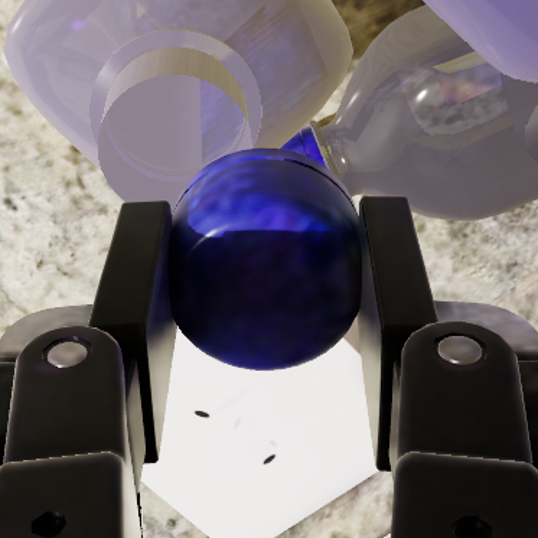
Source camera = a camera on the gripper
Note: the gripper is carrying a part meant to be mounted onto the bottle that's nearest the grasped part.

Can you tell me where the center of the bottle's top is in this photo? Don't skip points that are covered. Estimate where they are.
(174, 149)

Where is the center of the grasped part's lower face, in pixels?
(264, 233)

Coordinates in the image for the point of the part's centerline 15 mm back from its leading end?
(263, 282)

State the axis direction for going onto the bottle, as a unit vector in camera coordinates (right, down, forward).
[0.00, -0.48, 0.88]

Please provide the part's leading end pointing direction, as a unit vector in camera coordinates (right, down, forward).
[0.09, -0.50, 0.86]

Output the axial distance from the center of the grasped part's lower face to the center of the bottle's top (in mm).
10.8 mm

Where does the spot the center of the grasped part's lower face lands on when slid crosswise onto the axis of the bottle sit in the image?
(174, 176)

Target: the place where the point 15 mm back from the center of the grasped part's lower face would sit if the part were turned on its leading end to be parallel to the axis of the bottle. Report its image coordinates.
(272, 280)

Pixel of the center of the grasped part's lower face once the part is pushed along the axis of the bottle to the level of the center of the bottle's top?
(259, 205)

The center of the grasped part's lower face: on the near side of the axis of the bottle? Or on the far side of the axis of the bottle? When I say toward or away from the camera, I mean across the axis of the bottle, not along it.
far side

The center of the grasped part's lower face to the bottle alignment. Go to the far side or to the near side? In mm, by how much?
near side, 11.7 mm

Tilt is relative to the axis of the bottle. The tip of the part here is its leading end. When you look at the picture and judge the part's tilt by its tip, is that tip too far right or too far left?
The tip is too far right.

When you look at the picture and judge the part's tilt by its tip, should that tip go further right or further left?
The tip should go further left.
